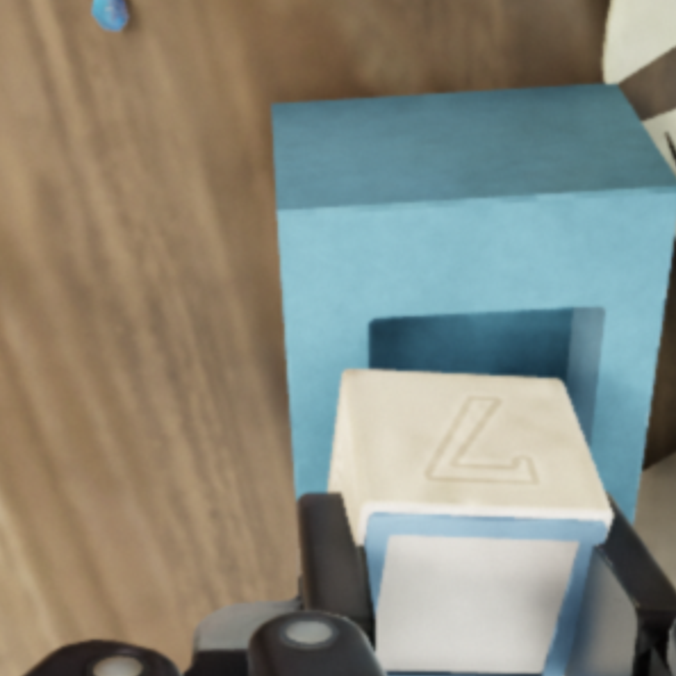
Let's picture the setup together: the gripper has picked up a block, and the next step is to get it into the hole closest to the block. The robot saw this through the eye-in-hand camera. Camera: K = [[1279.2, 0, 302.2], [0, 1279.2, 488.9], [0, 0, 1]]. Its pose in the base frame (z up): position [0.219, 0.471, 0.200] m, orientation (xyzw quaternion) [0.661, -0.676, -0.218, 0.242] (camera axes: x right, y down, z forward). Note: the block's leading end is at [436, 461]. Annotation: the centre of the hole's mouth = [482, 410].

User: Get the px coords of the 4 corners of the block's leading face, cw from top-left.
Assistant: [341, 365], [563, 374], [520, 546], [319, 541]
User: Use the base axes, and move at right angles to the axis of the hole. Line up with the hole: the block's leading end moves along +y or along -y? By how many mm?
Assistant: 8 mm -y
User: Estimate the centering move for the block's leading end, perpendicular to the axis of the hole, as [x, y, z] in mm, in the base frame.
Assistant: [-0.7, -8.5, 0.0]
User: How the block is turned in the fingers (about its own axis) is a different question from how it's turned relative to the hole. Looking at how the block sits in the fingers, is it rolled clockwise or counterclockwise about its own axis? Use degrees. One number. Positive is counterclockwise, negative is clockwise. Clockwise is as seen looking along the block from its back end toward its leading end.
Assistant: -4
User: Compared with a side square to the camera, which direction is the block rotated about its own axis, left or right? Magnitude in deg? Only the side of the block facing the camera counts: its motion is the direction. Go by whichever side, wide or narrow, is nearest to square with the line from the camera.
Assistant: 19° right
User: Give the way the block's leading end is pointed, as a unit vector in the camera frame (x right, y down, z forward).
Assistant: [-0.06, -0.62, 0.78]
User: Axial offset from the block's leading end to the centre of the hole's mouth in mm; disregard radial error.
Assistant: 13 mm
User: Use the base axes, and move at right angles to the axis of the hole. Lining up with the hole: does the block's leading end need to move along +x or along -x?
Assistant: -x
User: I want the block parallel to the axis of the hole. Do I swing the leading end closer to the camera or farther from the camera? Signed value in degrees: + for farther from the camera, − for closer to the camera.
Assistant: 1
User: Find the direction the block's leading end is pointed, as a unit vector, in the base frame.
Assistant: [0.00, 0.02, -1.00]
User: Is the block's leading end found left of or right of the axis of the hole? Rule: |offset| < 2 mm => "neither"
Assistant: Left
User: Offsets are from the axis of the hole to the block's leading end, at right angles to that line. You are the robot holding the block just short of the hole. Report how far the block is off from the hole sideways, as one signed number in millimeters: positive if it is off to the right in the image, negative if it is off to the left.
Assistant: -8 mm
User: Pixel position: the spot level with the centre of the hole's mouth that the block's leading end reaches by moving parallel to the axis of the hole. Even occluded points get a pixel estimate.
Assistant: [425, 408]
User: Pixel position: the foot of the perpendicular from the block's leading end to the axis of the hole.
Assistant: [496, 463]
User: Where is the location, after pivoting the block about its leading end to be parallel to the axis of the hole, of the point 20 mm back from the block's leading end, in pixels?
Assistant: [455, 554]
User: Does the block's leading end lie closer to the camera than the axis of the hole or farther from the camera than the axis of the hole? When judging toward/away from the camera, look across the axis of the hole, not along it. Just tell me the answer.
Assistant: Closer
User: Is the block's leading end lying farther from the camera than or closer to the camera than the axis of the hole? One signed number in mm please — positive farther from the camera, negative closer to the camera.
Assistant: -3
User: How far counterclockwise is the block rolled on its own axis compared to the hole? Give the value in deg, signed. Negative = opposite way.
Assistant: -8
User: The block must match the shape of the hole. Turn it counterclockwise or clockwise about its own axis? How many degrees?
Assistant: 8° counterclockwise
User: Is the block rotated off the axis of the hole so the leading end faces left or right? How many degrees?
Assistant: 1° left
